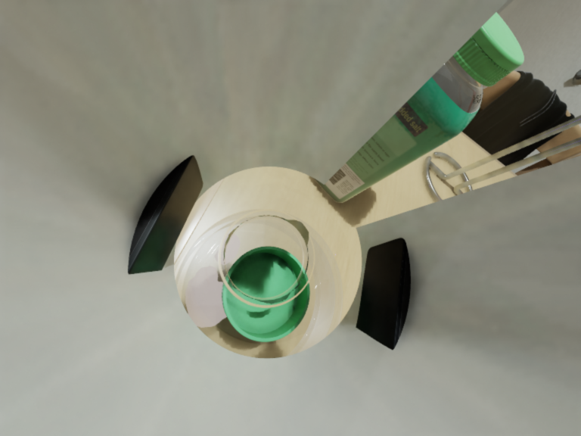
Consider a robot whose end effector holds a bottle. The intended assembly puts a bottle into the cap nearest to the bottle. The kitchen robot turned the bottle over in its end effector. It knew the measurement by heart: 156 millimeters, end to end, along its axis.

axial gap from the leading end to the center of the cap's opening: 7.5 mm

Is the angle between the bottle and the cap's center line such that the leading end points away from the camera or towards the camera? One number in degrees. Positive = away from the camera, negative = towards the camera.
+12
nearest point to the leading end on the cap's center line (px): (273, 290)

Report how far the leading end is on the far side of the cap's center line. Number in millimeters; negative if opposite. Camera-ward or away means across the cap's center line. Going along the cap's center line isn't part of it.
-1.0

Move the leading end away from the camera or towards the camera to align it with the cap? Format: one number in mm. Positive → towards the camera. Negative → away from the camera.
-1.0
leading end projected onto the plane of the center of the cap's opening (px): (262, 258)
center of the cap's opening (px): (269, 290)
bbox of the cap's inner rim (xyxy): [226, 249, 306, 338]

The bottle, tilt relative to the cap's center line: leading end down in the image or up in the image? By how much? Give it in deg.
up, 4 degrees

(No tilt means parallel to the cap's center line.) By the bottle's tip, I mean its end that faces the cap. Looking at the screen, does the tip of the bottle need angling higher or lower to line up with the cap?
Lower
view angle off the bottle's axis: 5 degrees
